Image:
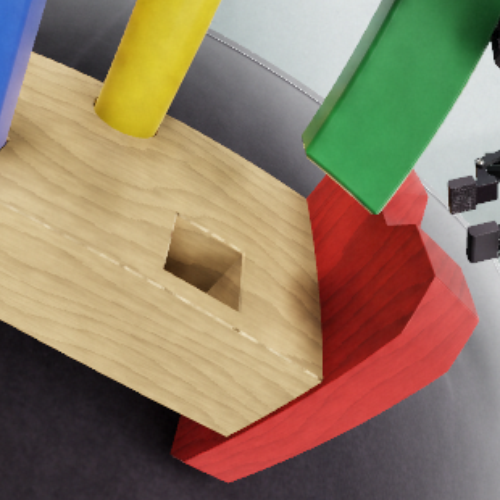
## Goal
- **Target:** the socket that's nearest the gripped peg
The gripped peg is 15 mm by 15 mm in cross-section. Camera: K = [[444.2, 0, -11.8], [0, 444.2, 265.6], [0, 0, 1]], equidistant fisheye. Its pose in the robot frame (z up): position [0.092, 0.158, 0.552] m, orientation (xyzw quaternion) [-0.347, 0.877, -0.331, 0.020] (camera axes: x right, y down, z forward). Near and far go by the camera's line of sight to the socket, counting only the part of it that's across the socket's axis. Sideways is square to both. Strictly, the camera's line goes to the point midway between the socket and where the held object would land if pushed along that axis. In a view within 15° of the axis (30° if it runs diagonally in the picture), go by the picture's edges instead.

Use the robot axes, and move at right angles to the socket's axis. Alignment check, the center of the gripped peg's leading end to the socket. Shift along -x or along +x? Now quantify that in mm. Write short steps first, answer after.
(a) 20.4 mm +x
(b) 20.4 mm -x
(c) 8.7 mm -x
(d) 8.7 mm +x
Move toward the bottom of the picture ≈ -7.4 mm, along [-0.98, 0.20, 0.00]
Move to the far side ≈ -7.3 mm, along [-0.20, -0.98, 0.00]
x: -7.4 × -0.98 + -7.3 × -0.2 = 8.7 mm
Answer: d
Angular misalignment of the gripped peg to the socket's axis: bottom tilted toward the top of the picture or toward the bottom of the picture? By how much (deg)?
Down, 2°
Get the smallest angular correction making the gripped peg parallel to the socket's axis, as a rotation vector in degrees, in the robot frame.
[-11, 0, 0]
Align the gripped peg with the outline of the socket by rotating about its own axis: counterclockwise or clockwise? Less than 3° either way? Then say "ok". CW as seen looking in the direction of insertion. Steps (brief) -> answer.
Across its bottom, its midline runs from (300, 146) to (368, 205)
Matched to the socket, that would run from (301, 148) to (366, 201)
So it's rolled about 13° clockwise
Answer: Counterclockwise
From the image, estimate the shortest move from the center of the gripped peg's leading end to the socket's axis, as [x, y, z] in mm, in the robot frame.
[8.7, 5.6, 0.0]
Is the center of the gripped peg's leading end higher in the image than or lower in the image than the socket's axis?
Lower
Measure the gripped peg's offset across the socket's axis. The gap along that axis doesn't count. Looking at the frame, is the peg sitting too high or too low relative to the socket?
Too low
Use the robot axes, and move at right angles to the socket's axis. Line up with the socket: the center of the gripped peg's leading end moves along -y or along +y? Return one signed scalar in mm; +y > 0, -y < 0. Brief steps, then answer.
Move toward the bottom of the picture ≈ -7.4 mm, along [-0.98, 0.20, 0.00]
Move to the far side ≈ -7.3 mm, along [-0.20, -0.98, 0.00]
y: -7.4 × 0.2 + -7.3 × -0.98 = 5.7 mm
Answer: 5.7
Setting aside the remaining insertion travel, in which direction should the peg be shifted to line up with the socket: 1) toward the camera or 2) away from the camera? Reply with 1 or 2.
1
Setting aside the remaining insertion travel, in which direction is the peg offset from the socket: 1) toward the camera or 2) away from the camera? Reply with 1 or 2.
2
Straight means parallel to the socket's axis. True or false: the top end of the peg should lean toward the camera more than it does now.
True
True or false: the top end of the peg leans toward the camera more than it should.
False
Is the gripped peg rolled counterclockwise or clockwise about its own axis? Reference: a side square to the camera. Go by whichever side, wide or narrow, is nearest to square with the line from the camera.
Counterclockwise
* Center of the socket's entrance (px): (207, 259)
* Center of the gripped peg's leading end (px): (335, 175)
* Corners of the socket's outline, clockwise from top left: (177, 213), (243, 252), (239, 311), (164, 268)
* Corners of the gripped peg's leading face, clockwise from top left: (298, 138), (362, 192), (376, 220), (301, 154)
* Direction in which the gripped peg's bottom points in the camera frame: [-0.31, 0.69, 0.66]
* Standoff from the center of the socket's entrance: 25.2 mm
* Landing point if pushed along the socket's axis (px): (251, 271)
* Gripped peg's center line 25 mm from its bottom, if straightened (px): (425, 50)
